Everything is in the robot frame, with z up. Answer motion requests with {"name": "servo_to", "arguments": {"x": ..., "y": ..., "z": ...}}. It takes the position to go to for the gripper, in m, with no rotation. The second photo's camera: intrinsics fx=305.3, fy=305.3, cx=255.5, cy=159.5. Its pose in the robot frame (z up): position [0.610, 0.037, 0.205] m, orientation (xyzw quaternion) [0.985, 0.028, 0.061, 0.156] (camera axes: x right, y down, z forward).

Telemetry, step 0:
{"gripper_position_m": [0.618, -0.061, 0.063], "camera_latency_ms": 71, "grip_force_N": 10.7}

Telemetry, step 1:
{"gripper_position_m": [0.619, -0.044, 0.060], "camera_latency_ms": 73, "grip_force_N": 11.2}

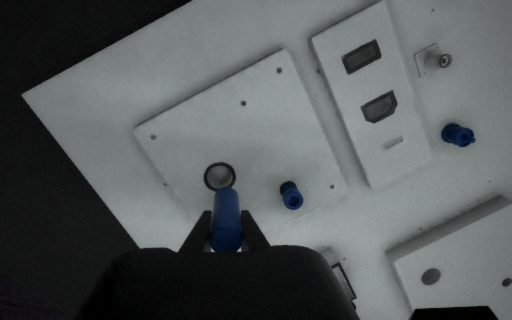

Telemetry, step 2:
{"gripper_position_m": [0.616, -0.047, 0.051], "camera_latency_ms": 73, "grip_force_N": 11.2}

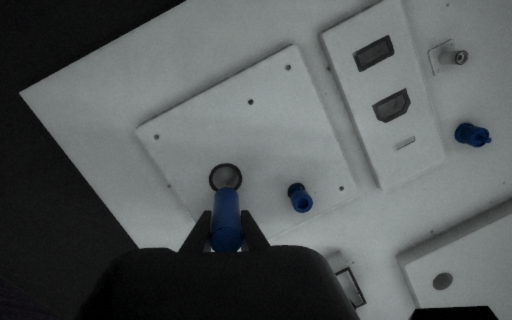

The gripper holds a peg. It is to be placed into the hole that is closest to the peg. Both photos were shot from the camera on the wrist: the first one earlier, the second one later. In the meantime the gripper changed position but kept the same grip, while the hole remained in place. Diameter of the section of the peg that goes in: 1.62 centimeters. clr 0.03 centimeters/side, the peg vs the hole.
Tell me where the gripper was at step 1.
[0.619, -0.044, 0.060]

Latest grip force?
11.2 N
